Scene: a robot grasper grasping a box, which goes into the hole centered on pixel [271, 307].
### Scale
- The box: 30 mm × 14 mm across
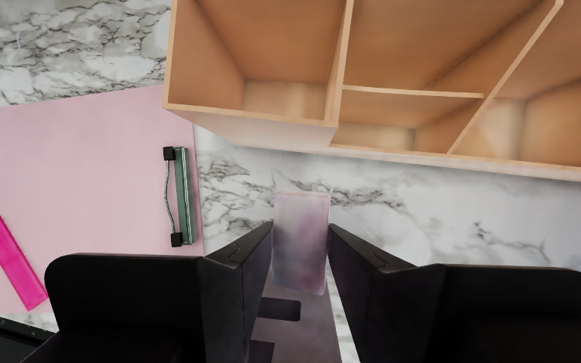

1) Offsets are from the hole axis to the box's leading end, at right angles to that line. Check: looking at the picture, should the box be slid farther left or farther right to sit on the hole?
Farther left
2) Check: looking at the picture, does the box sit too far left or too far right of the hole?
Too far right
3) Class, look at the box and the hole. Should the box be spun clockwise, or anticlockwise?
anticlockwise
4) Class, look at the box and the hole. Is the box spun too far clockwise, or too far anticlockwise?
clockwise
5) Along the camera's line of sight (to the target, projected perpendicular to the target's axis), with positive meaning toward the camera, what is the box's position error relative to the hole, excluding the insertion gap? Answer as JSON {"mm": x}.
{"mm": -4.2}
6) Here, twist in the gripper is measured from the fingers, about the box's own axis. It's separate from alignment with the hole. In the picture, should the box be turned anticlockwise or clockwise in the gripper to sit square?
anticlockwise
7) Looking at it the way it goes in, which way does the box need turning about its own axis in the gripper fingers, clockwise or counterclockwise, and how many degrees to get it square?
15° counterclockwise
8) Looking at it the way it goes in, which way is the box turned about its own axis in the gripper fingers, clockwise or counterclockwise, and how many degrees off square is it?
15° clockwise
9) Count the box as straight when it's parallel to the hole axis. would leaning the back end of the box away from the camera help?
yes
